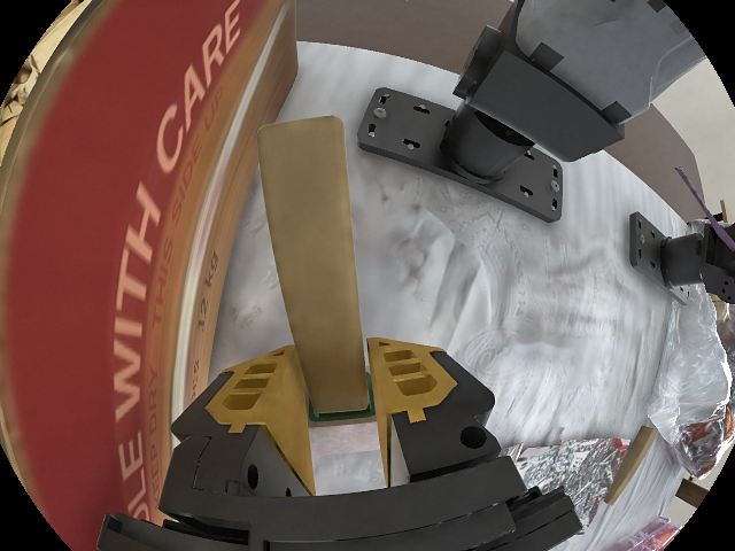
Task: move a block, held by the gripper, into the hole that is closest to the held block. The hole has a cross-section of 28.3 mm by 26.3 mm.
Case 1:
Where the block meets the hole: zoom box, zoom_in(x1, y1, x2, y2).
zoom_in(190, 210, 480, 500)
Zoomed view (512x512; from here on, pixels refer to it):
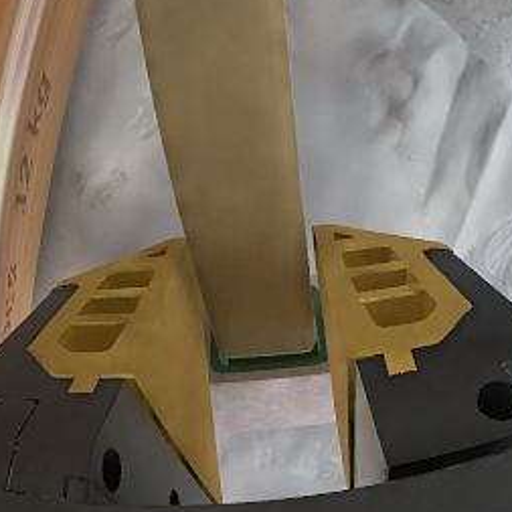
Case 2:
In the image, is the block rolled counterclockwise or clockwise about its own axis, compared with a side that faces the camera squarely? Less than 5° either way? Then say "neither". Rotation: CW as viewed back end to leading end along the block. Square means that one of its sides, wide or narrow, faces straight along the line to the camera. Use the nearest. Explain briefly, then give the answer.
Across its leading end, its midline runs from (224, 329) to (312, 322)
Square to the camera, that would run from (224, 333) to (311, 317)
So it's rolled about 7° clockwise
So: Clockwise
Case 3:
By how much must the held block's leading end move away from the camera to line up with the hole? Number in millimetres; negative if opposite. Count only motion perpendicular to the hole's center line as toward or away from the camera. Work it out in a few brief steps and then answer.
Leading end at (267, 326), hole at (267, 327)
Gap along the axis ≈ 5.1 mm
Pushed straight in, it lands at (269, 337)
Its miss has a component of 10.2 px closer to the camera
Scale that way ≈ 2.63 px/mm
Offset = 10.2 / 2.63 = 3.9 mm
So: 3.9
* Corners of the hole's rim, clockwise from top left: (220, 299), (311, 290), (321, 357), (218, 366)
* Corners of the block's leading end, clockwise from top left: (226, 300), (308, 293), (315, 353), (222, 361)
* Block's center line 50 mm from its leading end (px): (240, 175)
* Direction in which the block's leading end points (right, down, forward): [0.07, 0.90, 0.42]
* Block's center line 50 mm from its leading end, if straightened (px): (240, 178)
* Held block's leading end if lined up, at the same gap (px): (265, 316)
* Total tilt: 2°
